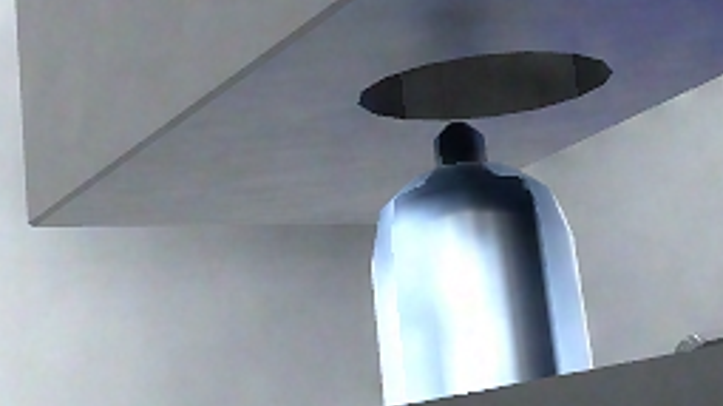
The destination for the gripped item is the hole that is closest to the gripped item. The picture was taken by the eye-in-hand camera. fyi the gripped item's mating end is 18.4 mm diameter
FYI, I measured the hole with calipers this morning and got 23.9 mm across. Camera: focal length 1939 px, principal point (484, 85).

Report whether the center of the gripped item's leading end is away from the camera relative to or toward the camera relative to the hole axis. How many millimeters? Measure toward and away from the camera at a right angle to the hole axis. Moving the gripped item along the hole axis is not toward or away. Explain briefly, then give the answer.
Leading end at (456, 125), hole at (485, 88)
Gap along the axis ≈ 3.8 mm
Pushed straight in, it lands at (452, 86)
Its miss has a component of 5.7 px toward the camera
Scale that way ≈ 2.63 px/mm
Offset = 5.7 / 2.63 = 2.2 mm
Answer: toward, 2.2 mm

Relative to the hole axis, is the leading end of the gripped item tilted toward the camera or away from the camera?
away

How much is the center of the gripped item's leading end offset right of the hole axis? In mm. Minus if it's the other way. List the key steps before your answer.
Leading end at (456, 125), hole at (485, 88)
Gap along the axis ≈ 3.8 mm
Pushed straight in, it lands at (452, 86)
Its miss has a component of 32.6 px left
Scale that way ≈ 10.65 px/mm
Offset = 32.6 / 10.65 = 3.1 mm
Answer: -3.1
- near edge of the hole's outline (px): (482, 54)
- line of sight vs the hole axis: 76°
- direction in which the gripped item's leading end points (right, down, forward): [-0.12, -0.90, 0.42]
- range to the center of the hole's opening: 18.3 cm
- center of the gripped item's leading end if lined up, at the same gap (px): (489, 126)
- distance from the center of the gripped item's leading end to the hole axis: 3.8 mm
